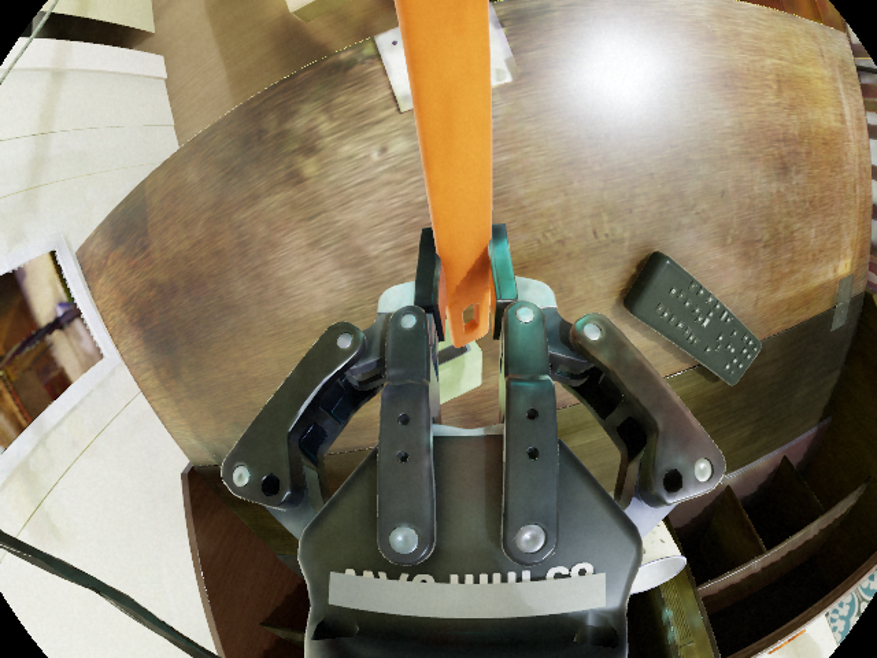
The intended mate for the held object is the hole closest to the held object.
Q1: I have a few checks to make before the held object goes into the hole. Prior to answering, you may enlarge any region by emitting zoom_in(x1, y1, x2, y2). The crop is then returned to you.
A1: zoom_in(400, 230, 590, 420)
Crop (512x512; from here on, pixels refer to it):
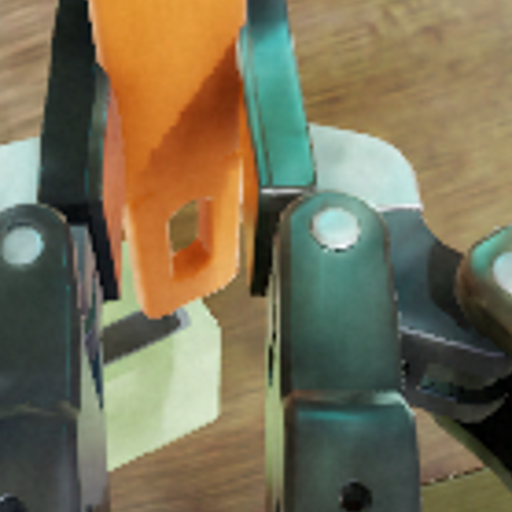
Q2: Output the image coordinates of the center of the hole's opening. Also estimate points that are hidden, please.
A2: (131, 333)
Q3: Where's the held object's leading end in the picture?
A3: (187, 291)
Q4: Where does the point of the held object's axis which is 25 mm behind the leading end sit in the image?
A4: (183, 234)
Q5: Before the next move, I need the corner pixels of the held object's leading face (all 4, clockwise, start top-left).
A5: (140, 299), (220, 259), (235, 282), (153, 324)
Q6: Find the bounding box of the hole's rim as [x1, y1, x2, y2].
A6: [79, 299, 184, 368]
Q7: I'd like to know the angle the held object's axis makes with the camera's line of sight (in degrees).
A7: 23.3
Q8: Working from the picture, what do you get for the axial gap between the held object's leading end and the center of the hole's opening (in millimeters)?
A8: 27
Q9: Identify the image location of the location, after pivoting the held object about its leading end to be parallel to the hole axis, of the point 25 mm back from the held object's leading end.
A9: (185, 215)
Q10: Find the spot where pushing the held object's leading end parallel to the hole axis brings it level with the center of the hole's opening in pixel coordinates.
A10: (189, 355)
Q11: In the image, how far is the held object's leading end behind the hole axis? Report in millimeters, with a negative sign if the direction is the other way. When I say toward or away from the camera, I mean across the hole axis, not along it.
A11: -7
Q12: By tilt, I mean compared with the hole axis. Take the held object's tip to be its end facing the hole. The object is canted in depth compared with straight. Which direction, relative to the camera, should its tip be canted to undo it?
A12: Toward the camera
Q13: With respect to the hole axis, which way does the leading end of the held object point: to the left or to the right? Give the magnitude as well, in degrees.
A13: 1.3 degrees right
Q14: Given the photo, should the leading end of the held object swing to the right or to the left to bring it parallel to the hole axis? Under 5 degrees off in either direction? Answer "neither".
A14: neither
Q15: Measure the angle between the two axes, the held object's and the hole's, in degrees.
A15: 8.7
